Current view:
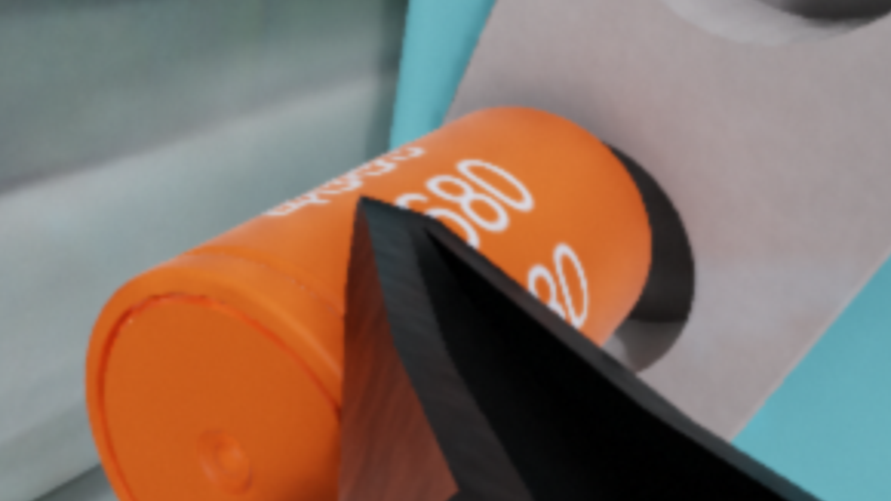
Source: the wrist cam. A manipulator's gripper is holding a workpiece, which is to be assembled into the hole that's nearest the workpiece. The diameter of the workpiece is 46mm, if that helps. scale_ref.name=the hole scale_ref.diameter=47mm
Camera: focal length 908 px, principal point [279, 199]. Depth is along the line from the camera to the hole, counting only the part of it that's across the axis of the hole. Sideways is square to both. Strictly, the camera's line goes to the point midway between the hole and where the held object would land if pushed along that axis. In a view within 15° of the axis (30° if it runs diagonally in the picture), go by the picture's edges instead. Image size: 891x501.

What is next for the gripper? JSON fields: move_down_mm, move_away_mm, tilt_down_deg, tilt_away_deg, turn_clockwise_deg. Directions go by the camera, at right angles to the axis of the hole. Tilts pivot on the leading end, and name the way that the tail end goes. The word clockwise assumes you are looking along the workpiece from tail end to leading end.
{"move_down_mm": 7.9, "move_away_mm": -1.7, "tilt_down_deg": -5, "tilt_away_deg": 5, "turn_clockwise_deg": 0}
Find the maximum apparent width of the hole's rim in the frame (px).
269 px
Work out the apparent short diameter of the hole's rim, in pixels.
223 px
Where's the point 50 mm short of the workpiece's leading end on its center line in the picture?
[377, 341]
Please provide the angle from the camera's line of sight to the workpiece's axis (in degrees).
30°
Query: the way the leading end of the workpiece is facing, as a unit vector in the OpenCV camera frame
[0.60, -0.29, 0.75]
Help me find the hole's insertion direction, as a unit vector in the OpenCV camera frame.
[0.69, -0.25, 0.68]
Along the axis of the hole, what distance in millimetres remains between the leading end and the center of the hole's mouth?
3.5 mm
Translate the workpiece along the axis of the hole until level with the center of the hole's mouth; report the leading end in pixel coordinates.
[530, 224]
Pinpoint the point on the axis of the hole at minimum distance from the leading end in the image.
[551, 264]
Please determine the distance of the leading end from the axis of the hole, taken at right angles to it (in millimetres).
8.1 mm
